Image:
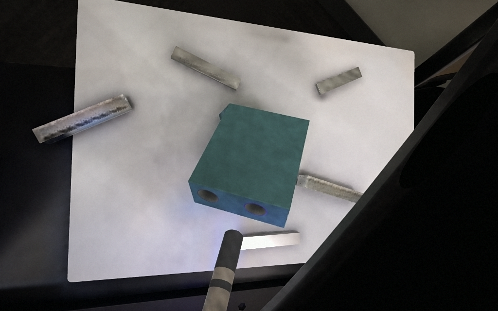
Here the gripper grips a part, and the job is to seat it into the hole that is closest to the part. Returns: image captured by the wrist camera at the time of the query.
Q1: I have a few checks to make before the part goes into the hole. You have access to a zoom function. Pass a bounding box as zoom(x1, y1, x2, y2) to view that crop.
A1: zoom(190, 201, 300, 311)
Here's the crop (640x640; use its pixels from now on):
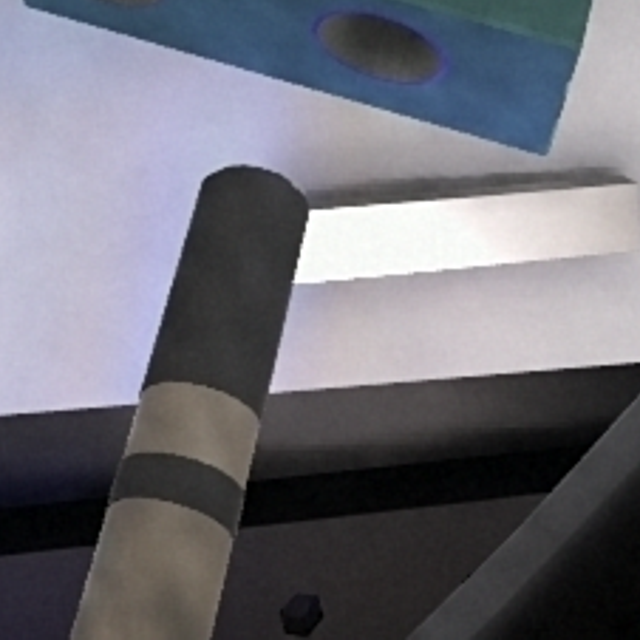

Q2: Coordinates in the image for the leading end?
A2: (256, 193)

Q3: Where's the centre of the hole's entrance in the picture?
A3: (379, 48)

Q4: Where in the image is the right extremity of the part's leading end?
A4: (310, 208)

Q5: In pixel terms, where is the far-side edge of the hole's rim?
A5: (369, 74)

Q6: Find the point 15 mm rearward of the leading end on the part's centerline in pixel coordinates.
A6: (210, 370)

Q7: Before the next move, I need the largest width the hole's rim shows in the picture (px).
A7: 130

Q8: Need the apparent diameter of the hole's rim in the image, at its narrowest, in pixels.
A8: 58

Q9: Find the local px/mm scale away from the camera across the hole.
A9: 5.2

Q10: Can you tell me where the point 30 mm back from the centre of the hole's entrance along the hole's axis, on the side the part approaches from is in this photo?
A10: (268, 401)

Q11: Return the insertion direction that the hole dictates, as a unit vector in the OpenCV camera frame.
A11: [0.29, -0.74, 0.60]

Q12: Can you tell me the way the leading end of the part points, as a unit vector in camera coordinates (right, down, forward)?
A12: [0.19, -0.65, 0.73]

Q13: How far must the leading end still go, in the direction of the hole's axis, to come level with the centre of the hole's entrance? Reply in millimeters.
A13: 14.7 mm

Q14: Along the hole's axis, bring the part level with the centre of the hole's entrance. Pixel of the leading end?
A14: (311, 36)

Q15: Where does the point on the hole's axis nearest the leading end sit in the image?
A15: (329, 208)

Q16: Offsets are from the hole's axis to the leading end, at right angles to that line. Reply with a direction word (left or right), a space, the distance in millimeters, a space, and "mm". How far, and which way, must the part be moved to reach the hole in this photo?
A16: right 6.0 mm

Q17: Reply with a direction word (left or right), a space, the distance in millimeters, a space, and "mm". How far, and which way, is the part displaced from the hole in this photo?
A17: left 6.0 mm

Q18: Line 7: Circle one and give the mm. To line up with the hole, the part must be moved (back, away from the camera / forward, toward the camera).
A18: Forward, toward the camera, 2.1 mm

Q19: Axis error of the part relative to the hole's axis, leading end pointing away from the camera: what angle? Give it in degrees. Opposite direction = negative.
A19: +10

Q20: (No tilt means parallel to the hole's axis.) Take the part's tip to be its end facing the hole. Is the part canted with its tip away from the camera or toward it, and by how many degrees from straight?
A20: Tip away from the camera, 10°

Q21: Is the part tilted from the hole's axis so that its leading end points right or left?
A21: left

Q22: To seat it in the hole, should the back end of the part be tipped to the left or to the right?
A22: left
